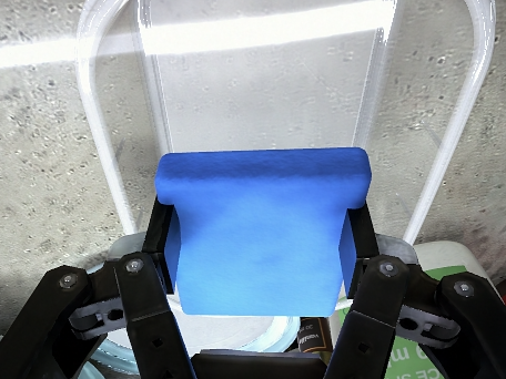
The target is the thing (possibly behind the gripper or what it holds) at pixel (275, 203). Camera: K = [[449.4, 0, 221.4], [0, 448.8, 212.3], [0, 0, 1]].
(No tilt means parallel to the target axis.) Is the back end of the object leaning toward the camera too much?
Yes
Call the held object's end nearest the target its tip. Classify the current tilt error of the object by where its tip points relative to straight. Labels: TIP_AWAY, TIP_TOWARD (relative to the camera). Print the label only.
TIP_AWAY
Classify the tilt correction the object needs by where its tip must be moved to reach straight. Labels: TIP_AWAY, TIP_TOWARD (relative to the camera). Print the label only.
TIP_TOWARD
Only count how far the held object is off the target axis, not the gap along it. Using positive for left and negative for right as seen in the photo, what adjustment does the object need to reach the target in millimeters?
-8.3 mm
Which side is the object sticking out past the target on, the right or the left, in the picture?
left
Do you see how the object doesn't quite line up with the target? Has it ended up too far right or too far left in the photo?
It's ended up too far left.
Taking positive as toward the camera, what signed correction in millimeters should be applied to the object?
+9.0 mm
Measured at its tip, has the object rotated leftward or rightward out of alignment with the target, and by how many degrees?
Rightward, 5.9°
